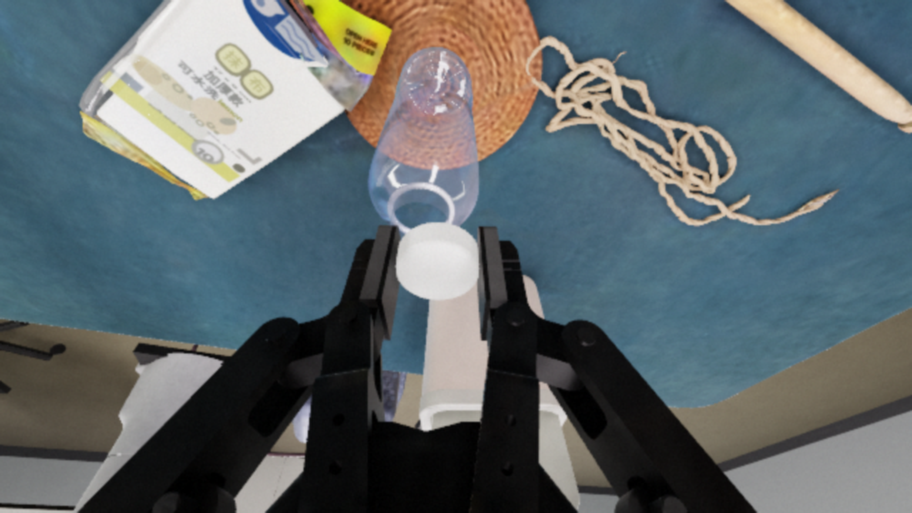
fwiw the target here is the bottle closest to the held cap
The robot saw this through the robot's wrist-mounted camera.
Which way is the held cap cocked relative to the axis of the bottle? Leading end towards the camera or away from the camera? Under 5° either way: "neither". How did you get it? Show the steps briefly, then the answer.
If it were straight, the held cap would be seen about 45° from end-on
It's seen about 43° from end-on
Its rear end leans 45 - 43 = 2° towards the camera, so its leading end points away from the camera
=> neither

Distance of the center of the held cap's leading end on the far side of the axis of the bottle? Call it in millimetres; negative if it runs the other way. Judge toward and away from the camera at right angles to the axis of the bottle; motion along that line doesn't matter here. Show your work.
Leading end at (438, 254), bottle at (421, 212)
Gap along the axis ≈ 28.4 mm
Pushed straight on, it lands at (440, 209)
Its miss has a component of 4.6 px towards the camera
Scale that way ≈ 1.77 px/mm
Offset = 4.6 / 1.77 = 2.6 mm
=> -2.6
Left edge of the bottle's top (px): (386, 209)
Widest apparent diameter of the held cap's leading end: 81 px
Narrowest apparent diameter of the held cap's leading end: 60 px
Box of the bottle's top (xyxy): [386, 183, 455, 237]
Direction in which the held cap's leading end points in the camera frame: [0.00, -0.68, 0.73]
